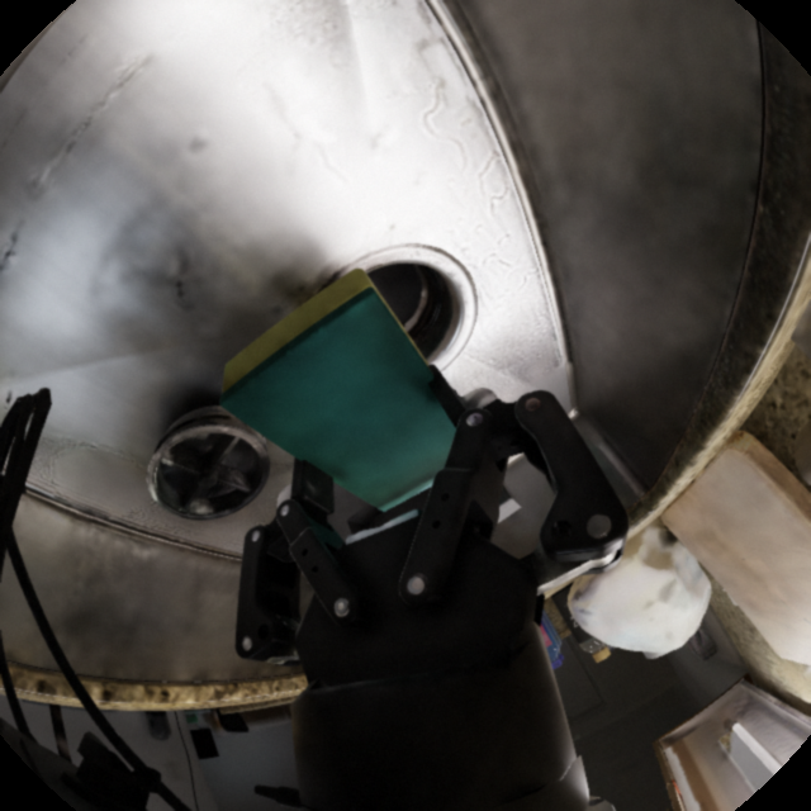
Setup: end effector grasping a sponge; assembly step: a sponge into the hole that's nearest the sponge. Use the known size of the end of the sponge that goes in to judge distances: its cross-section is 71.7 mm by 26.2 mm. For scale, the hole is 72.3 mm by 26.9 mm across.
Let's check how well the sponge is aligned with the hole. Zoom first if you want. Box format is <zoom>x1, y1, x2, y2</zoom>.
<zoom>170, 230, 650, 710</zoom>
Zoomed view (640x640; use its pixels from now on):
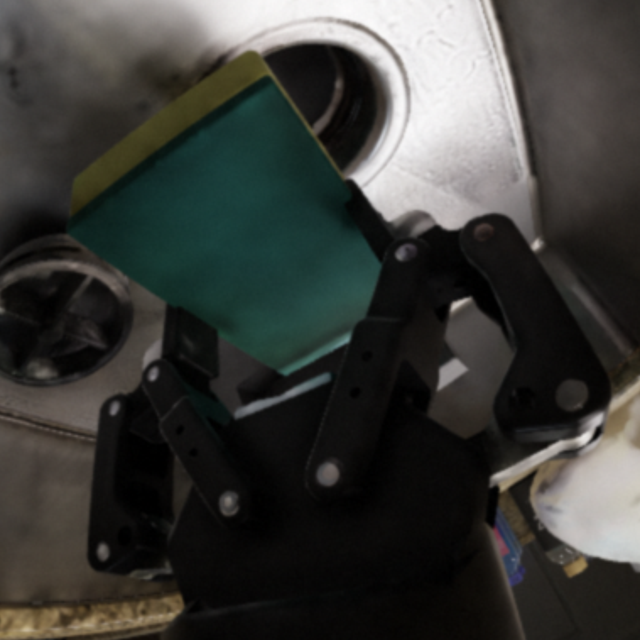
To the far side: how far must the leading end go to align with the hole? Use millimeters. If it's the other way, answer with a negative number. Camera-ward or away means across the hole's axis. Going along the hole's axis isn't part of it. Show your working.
Leading end at (342,318), hole at (299,371)
Gap along the axis ≈ 6.4 mm
Pushed straight in, it lands at (348,322)
Its miss has a component of 19.9 px to the near side
Scale that way ≈ 1.8 px/mm
Offset = 19.9 / 1.8 = 11.1 mm
Final answer: 11.1
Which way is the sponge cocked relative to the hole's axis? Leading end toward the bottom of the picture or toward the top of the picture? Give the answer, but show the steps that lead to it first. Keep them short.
Leading end at (342,318)
50 mm back along its center line: (289,267)
If it were straight, that would be at (285,279)
The difference has a component of 12.6 px toward the top of the picture
At about 2.64 px/mm, that's 12.6 / 2.64 = 4.8 mm
Its back end leans asin(4.8 / 50) = 6° that way, so its leading end points toward the bottom of the picture
Final answer: down
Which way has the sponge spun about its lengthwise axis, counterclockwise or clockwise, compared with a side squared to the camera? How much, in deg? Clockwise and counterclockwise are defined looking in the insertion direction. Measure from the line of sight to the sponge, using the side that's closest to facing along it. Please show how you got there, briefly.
Across its leading end, its midline runs from (278,354) to (409,279)
Square to the camera, that would run from (288,373) to (395,262)
So it's rolled about 19° clockwise
Final answer: clockwise, 19°
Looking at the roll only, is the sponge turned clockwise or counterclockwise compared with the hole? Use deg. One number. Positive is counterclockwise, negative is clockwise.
-4
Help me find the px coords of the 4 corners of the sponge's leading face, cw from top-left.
(271,333), (398,258), (422,300), (285,377)
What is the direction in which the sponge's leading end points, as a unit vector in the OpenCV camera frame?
[0.45, 0.52, 0.73]
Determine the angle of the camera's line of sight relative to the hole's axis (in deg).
33°
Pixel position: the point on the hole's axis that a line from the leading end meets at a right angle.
(292,369)
